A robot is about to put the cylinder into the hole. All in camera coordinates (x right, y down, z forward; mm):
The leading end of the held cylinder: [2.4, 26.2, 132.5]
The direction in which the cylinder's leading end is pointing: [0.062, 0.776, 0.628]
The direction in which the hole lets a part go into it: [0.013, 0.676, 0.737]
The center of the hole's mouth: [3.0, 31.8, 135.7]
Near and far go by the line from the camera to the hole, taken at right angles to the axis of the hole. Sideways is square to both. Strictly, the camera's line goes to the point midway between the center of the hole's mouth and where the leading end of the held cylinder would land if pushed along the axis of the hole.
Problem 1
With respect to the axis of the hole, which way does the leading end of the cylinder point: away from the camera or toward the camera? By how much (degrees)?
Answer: 8° toward
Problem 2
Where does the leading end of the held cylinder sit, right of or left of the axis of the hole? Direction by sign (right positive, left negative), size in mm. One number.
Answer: -0.6
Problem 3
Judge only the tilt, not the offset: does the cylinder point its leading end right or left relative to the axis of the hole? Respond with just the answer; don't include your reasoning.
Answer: Right
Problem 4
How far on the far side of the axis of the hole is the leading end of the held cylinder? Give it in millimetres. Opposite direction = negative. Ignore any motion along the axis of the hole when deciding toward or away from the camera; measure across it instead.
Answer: 2.0
